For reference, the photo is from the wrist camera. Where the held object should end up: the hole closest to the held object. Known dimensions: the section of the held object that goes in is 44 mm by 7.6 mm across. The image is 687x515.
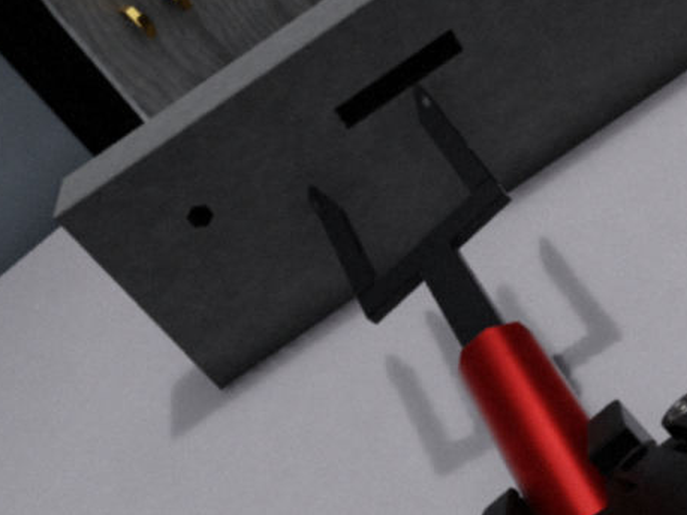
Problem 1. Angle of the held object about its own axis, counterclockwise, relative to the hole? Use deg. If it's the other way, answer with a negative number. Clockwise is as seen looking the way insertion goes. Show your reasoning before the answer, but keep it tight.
Across its leading end, its midline runs from (310, 192) to (421, 85)
Matched to the hole, that would run from (301, 183) to (429, 95)
So it's rolled about 12° counterclockwise
So: +12
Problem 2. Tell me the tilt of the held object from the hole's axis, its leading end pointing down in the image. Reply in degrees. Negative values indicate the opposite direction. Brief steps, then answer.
Leading end at (365, 139)
50 mm back along its center line: (433, 252)
If it were straight, that would be at (411, 221)
The difference has a component of 36.4 px down in the image
At about 3.81 px/mm, that's 36.4 / 3.81 = 9.6 mm
Its rear end leans asin(9.6 / 50) = 11° that way, so its leading end points up in the image
So: -11
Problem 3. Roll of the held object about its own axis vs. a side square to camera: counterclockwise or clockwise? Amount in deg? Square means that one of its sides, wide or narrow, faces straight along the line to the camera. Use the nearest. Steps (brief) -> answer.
Across its leading end, its midline runs from (310, 192) to (421, 85)
Square to the camera, that would run from (298, 180) to (431, 99)
So it's rolled about 16° counterclockwise
So: 16° counterclockwise
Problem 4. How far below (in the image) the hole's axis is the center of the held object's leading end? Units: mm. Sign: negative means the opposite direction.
+6.9
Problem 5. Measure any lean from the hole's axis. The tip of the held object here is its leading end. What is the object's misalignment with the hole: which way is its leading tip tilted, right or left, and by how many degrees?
Left, 7 degrees
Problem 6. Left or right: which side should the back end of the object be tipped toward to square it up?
Left
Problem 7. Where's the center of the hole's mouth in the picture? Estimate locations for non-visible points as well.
(399, 79)
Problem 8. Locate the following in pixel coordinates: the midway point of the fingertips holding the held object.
(585, 500)
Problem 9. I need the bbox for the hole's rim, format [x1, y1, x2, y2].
[333, 28, 464, 129]
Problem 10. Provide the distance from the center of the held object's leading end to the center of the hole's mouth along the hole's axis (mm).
30.2
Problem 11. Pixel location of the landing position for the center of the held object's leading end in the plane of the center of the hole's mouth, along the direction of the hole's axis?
(344, 104)
